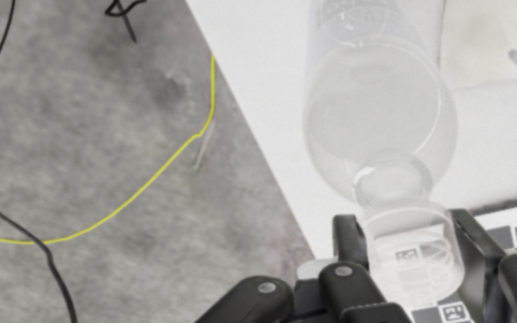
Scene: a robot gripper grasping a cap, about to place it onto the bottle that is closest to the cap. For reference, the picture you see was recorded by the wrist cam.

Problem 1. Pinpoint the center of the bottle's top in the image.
(392, 190)

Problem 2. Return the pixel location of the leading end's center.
(401, 228)

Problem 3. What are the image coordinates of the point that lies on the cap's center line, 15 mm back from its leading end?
(409, 271)

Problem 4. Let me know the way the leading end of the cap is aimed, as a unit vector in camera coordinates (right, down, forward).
[-0.03, -0.75, 0.66]

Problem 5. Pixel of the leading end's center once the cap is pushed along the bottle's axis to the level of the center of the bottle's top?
(387, 166)

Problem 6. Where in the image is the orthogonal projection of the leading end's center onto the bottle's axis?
(407, 255)

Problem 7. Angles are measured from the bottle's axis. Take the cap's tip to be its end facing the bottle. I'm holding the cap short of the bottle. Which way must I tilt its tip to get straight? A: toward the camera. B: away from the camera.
B

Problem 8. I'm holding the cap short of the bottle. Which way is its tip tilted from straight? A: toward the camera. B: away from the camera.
A

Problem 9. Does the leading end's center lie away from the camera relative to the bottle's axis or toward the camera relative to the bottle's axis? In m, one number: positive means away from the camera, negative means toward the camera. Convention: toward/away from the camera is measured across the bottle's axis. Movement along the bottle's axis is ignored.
-0.0108

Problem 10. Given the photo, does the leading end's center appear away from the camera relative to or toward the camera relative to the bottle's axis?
Toward
